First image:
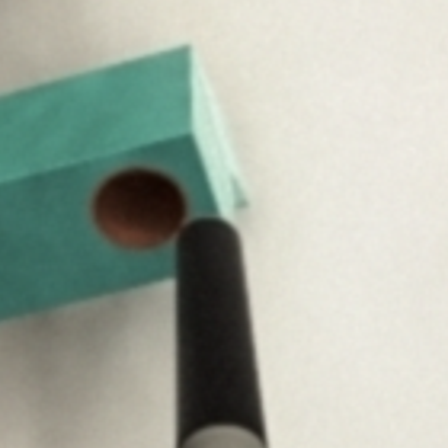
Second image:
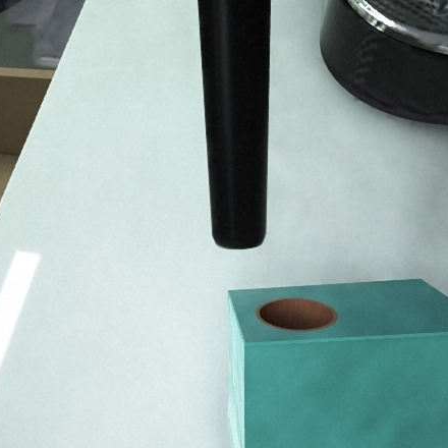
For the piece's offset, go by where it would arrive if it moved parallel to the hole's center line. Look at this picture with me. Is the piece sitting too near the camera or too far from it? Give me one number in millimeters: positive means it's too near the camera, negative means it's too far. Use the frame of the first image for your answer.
+5.7 mm
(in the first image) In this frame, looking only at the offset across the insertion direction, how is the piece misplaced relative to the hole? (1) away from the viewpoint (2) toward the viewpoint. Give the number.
2
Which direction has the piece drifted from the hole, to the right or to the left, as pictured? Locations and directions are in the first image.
It has drifted to the right.
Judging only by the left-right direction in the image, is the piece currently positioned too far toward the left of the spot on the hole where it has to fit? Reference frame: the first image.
No
